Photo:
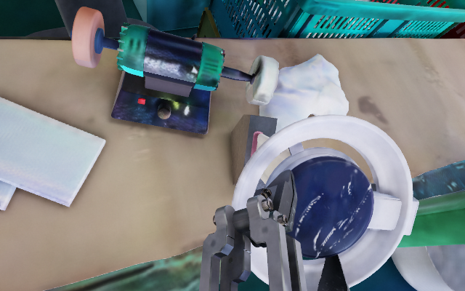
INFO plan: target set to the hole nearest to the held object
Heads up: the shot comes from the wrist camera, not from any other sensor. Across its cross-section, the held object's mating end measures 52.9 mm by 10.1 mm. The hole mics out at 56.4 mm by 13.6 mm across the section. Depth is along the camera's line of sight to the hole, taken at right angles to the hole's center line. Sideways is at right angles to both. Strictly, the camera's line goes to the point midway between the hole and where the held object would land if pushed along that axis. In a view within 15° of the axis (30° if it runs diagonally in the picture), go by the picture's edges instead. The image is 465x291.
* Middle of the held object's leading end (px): (258, 152)
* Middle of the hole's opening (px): (256, 152)
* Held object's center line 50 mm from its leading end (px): (268, 160)
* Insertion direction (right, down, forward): [-0.25, -0.12, 0.96]
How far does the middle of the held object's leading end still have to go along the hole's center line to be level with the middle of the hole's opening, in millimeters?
Hard to tell from this far: roughly 0 to 22 mm. A closer look would help.
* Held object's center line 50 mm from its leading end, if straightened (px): (272, 157)
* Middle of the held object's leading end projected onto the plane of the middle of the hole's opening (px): (255, 150)
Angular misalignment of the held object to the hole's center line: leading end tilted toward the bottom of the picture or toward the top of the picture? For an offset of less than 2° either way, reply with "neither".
Up
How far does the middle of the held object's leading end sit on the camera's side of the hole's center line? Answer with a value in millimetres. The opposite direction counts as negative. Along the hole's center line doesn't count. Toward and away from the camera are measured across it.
1.7
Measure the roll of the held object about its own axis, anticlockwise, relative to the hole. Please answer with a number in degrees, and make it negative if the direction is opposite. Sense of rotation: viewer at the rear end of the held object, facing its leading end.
-0.4
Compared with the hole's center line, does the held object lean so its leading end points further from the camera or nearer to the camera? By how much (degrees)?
Further, 4.5°
